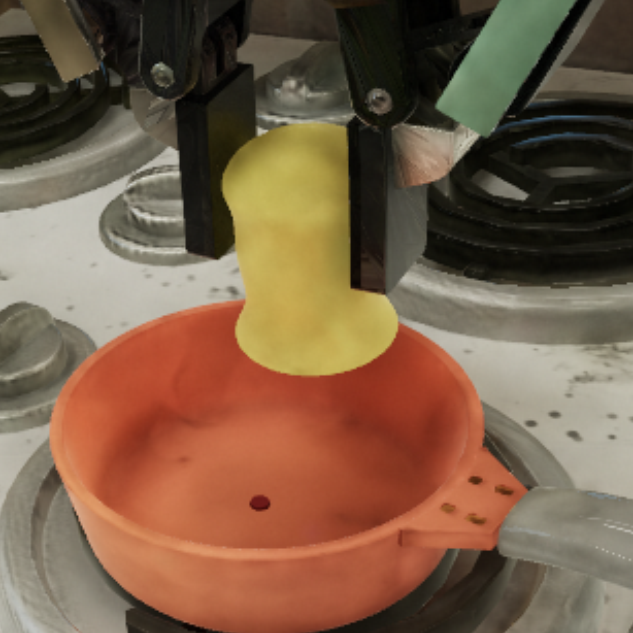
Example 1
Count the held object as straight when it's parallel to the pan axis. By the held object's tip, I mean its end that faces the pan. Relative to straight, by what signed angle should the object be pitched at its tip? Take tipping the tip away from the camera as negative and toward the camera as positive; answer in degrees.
+5°
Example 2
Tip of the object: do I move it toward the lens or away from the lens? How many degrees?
Toward the lens, 5°
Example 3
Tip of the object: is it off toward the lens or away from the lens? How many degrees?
Away from the lens, 5°
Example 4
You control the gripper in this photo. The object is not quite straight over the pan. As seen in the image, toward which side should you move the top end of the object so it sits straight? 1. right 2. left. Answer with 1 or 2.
1
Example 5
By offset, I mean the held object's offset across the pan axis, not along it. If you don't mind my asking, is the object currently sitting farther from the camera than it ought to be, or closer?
farther
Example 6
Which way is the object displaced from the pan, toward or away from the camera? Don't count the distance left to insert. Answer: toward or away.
away
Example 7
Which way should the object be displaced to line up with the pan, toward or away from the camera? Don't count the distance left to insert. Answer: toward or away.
toward
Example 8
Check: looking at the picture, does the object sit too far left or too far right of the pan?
Too far right
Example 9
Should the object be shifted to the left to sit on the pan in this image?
Yes
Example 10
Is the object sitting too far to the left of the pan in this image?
No
